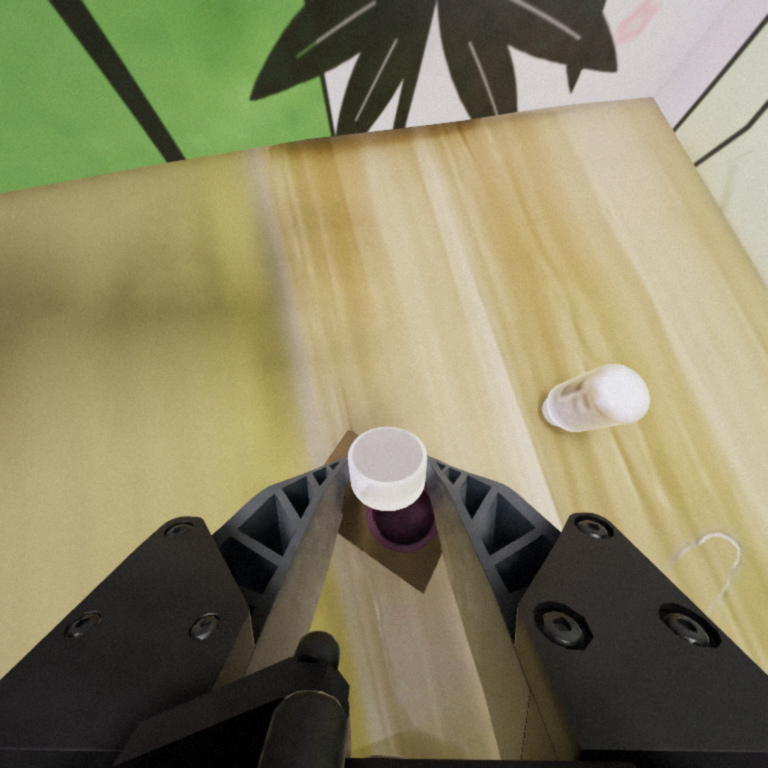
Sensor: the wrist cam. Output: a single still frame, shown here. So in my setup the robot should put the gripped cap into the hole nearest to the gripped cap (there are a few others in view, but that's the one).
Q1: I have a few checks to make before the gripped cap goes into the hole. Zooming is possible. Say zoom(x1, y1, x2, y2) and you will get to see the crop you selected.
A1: zoom(320, 420, 510, 610)
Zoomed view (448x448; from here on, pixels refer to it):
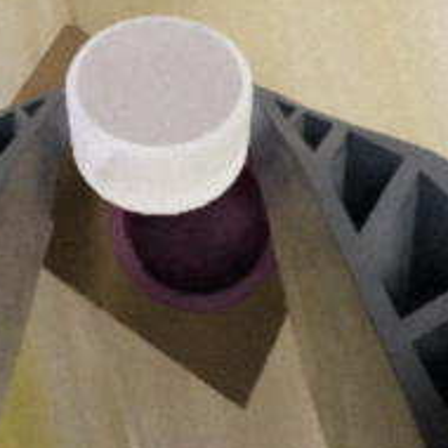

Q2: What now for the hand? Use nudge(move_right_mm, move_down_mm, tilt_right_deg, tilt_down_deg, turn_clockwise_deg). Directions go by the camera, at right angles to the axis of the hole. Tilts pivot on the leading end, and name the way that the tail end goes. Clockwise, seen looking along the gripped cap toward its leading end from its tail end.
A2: nudge(2.9, 3.5, -5, 22, 0)

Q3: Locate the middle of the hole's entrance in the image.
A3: [195, 211]

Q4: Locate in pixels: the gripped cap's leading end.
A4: [160, 138]

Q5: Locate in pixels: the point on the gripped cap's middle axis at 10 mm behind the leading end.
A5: [159, 96]

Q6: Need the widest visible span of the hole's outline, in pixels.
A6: 158 px

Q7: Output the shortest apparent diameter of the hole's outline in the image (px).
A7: 148 px

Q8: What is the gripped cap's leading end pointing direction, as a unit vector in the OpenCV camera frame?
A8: [0.02, 0.81, 0.58]

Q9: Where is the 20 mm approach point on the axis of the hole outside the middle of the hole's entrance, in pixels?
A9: [188, 188]

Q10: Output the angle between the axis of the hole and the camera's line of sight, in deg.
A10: 11 degrees

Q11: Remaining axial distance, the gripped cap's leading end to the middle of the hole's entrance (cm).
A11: Unclear from nearly end-on: probably 2.80 to 4.50 cm. A side view would settle it.

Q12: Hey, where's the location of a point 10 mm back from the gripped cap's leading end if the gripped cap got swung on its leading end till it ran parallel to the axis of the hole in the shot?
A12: [152, 119]

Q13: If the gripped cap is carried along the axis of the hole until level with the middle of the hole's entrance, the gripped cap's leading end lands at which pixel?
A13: [180, 193]

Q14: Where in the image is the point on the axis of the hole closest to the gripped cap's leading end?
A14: [179, 160]

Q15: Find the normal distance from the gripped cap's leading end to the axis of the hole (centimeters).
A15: 0.46 cm
